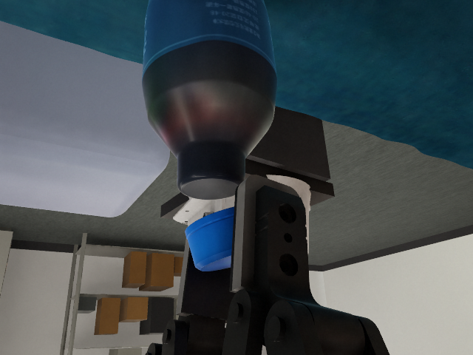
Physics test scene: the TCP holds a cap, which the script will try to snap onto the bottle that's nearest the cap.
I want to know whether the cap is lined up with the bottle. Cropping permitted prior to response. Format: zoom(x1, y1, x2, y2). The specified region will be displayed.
zoom(150, 100, 360, 310)
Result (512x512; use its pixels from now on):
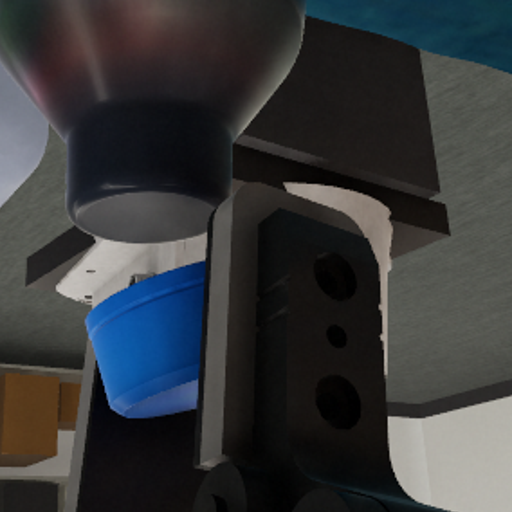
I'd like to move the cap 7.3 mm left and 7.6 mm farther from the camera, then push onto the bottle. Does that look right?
No. Tilt the cap's rear end 13 deg left and 3 deg closer to the camera, pivoting on its leading end. Then make that move, and slide it straight on.
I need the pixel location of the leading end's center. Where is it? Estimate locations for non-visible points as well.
(196,292)
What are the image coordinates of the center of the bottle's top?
(149,218)
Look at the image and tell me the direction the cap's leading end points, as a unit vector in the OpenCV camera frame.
[-0.27, -0.90, 0.34]
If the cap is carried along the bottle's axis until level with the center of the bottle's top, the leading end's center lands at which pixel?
(193,199)
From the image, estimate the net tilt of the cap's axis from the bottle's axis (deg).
14 deg
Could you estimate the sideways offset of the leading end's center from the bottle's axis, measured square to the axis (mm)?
10.5 mm
